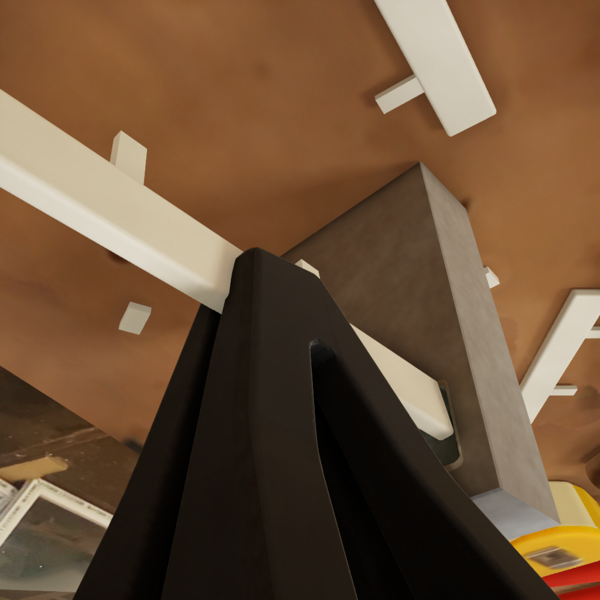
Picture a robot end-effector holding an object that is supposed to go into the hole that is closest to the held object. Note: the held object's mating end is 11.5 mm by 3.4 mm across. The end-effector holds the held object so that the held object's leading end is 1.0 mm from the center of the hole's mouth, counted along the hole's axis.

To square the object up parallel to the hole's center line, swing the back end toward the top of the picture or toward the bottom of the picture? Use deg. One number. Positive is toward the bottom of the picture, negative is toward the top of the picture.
-1
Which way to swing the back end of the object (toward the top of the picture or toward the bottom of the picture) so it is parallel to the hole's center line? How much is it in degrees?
1° up
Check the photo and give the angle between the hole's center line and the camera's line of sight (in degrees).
39
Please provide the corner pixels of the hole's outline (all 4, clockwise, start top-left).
[412, 397], [444, 383], [460, 459], [425, 473]
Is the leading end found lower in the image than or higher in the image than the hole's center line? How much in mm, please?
2.8 mm higher
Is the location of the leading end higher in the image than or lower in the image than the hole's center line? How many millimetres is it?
2.8 mm higher
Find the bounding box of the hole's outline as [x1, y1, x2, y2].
[412, 383, 460, 473]
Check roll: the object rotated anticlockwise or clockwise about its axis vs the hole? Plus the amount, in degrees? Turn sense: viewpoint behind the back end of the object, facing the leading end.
6° anticlockwise
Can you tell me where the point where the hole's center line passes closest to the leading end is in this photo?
[432, 425]
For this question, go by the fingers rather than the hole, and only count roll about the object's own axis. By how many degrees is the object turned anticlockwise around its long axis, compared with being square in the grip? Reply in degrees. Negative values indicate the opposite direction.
7
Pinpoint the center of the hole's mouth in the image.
[435, 427]
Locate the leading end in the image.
[439, 410]
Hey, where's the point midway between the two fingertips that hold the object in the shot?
[266, 271]
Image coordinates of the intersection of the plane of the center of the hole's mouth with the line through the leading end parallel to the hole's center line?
[442, 412]
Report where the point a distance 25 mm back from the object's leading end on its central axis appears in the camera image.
[350, 355]
